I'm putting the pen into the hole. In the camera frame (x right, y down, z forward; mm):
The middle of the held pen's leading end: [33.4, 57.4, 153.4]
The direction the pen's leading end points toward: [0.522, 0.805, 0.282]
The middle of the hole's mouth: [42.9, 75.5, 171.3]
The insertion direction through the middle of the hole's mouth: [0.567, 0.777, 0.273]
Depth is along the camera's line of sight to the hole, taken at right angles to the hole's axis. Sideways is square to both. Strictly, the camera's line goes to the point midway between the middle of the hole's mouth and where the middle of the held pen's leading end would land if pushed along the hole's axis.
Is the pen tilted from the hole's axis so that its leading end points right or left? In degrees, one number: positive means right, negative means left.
-3

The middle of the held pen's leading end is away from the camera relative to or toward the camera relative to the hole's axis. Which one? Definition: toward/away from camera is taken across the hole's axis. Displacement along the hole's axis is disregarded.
toward

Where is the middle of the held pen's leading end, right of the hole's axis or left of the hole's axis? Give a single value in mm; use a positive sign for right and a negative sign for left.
2.2
